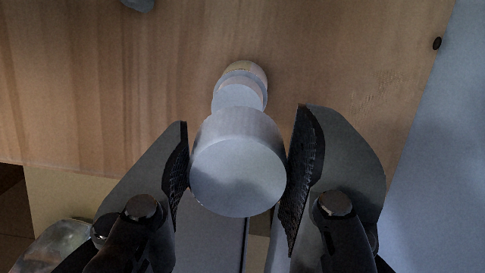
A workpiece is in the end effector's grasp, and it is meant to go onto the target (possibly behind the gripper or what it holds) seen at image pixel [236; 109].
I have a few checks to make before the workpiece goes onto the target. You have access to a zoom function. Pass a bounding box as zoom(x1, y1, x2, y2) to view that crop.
zoom(150, 20, 340, 210)
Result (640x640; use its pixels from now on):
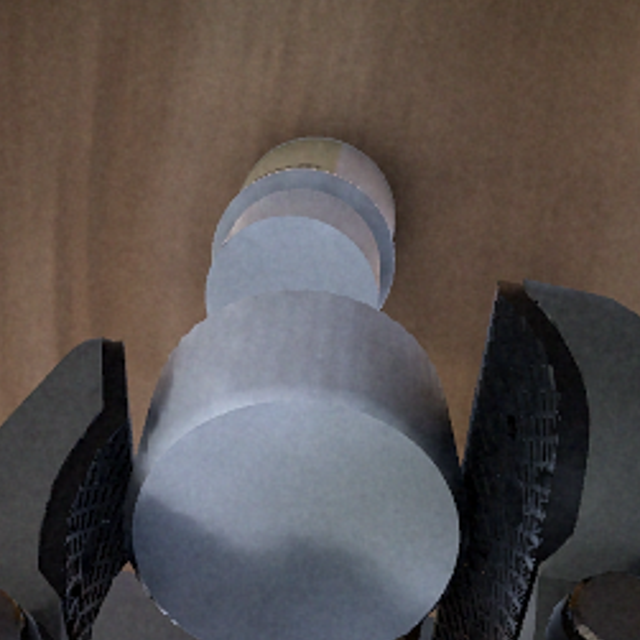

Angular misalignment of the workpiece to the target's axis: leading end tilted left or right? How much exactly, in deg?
5° left

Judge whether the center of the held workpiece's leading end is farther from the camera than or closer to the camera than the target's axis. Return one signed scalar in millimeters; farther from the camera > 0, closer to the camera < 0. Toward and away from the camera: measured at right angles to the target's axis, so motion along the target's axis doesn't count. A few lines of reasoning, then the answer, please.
Leading end at x=299, y=425, target at x=291, y=301
Gap along the axis ≈ 68.2 mm
Pushed straight on, it lands at x=330, y=269
Its miss has a component of 40.0 px closer to the camera
Scale that way ≈ 5.23 px/mm
Offset = 40.0 / 5.23 = 7.6 mm
=> -7.6

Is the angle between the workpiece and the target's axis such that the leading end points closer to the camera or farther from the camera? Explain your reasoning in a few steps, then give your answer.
Leading end at x=299, y=425
20 mm back along its center line: x=296, y=520
If it were straight, that would be at x=283, y=503
The difference has a component of 14.4 px farther from the camera
At about 8.19 px/mm, that's 14.4 / 8.19 = 1.8 mm
Its tail end leans asin(1.8 / 20) = 5° that way, so its leading end points closer to the camera
=> Closer

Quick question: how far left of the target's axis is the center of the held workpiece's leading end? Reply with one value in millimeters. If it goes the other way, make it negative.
-5.6
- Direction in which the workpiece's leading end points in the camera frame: [0.01, -0.48, 0.88]
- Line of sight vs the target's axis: 19°
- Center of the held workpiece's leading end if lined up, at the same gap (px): x=242, y=467
